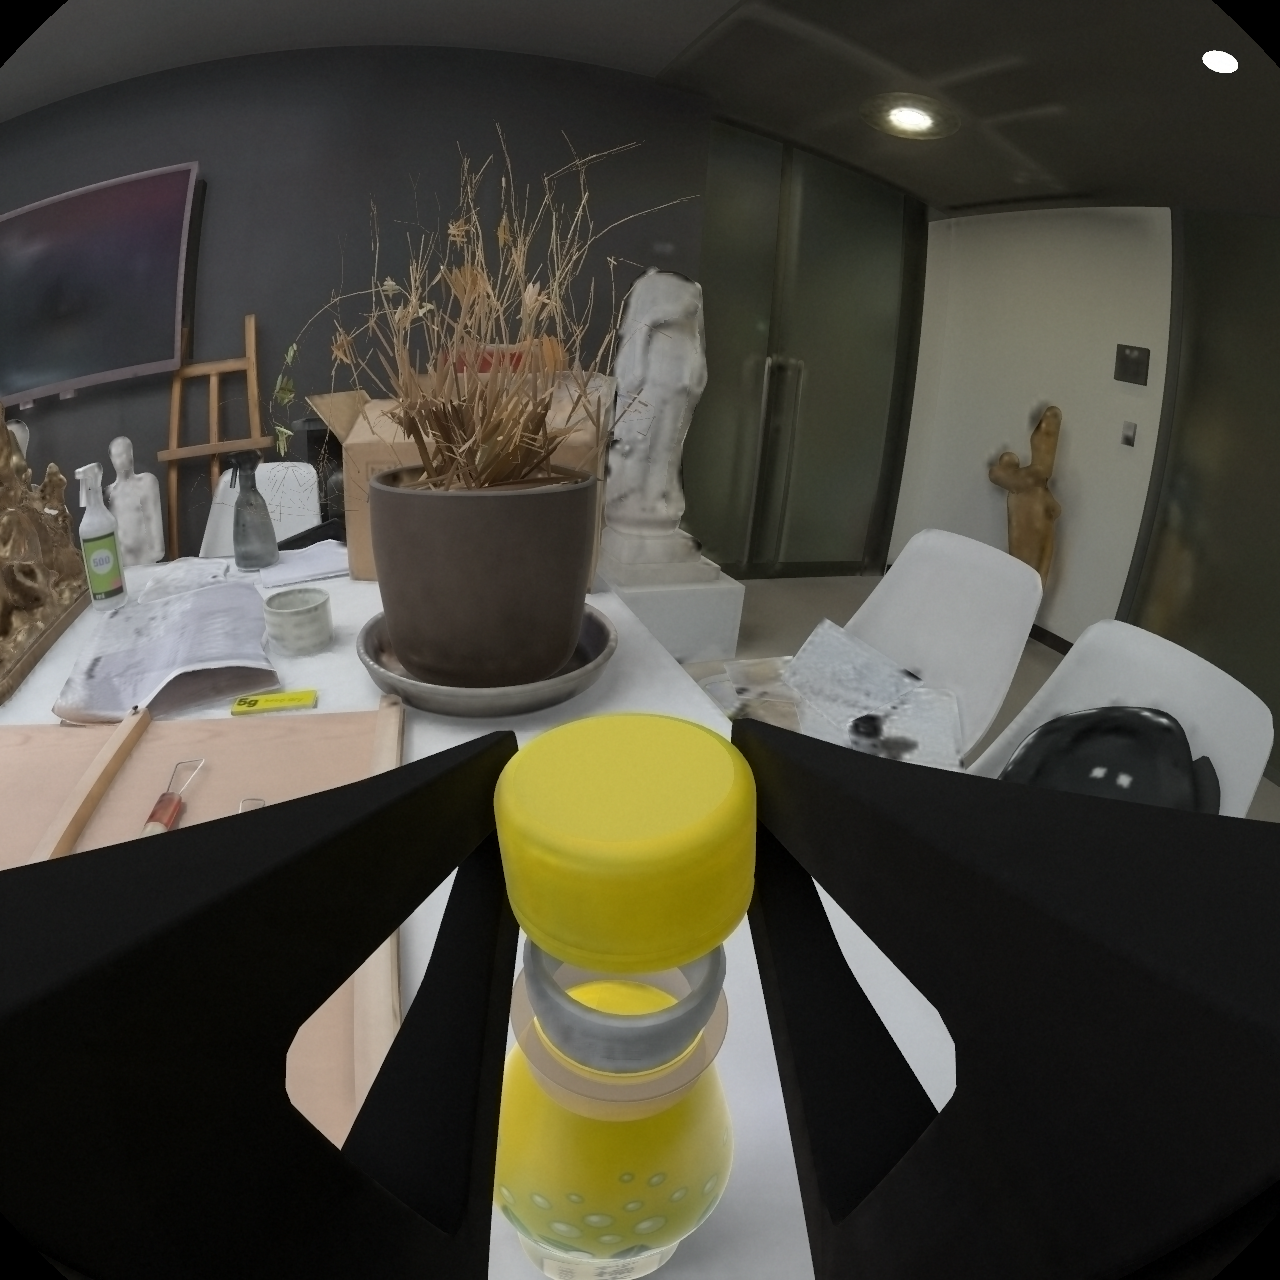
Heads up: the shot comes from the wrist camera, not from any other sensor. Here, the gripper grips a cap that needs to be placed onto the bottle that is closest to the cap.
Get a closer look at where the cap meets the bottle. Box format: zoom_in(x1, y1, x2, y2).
zoom_in(410, 660, 800, 1050)
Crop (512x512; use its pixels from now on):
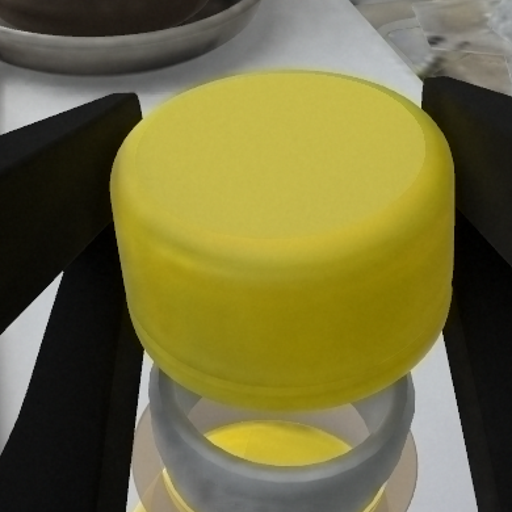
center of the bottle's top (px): (283,375)
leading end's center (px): (290,291)
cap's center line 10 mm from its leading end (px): (284,215)
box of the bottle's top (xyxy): [154, 285, 411, 484]
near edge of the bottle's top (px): (272,484)
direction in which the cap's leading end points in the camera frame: [0.04, 0.93, 0.37]
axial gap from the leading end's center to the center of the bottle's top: 7.3 mm
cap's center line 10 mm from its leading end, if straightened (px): (297,217)
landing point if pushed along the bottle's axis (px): (285,338)
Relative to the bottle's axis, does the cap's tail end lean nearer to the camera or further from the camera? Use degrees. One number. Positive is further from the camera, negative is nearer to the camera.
+1
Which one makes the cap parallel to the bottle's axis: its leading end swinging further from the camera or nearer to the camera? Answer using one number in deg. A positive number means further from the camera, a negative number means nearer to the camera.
+1
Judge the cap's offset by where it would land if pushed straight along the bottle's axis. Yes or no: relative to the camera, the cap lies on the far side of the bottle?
Yes
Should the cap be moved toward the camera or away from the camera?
toward the camera
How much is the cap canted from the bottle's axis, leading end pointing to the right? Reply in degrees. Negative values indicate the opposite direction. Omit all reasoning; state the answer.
+7
